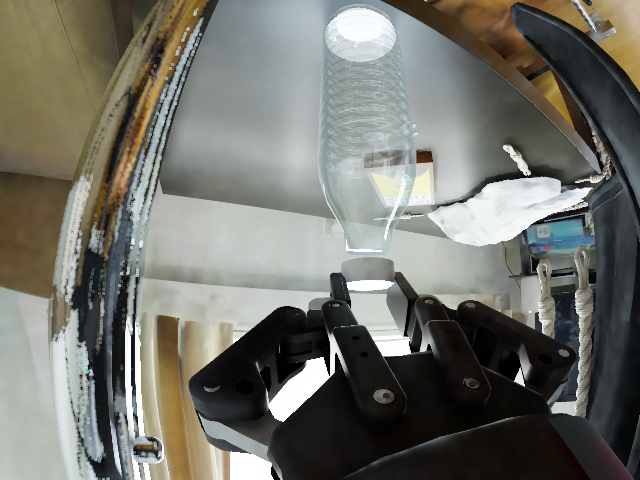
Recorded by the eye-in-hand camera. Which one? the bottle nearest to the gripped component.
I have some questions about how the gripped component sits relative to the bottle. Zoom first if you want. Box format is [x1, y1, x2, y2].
[310, 210, 410, 310]
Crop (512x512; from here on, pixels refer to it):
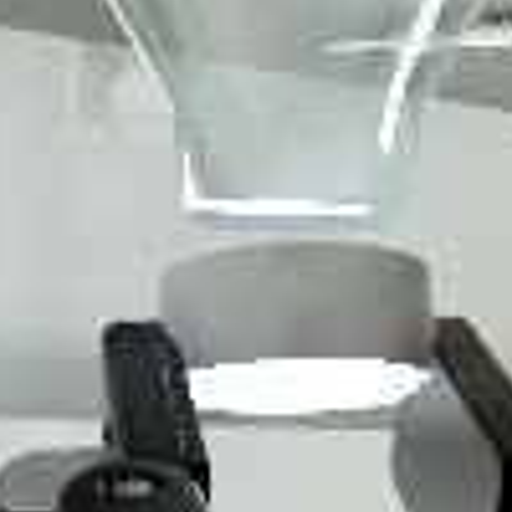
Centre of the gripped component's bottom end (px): (295, 279)
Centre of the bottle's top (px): (298, 213)
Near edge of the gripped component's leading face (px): (294, 241)
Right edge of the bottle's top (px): (414, 213)
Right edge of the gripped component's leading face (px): (430, 274)
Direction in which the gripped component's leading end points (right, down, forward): [0.02, -0.94, 0.33]
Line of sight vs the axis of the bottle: 79.5 deg
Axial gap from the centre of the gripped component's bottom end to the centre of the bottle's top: 7.1 mm
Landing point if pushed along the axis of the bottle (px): (295, 214)
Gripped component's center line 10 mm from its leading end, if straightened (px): (294, 371)
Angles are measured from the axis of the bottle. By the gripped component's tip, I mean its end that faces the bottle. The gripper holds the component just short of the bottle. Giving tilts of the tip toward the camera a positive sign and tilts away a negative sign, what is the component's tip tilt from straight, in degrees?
-6.5°
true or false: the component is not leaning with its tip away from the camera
false
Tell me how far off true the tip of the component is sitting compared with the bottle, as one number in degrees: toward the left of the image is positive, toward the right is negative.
1.8°
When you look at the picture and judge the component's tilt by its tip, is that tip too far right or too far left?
The tip is too far left.
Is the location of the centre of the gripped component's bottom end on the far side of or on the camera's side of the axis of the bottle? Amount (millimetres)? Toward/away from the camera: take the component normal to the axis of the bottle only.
Unclear from this view: probably between 8.0 mm to the camera's side and 5.0 mm to the far side. A closer look or another angle would help.
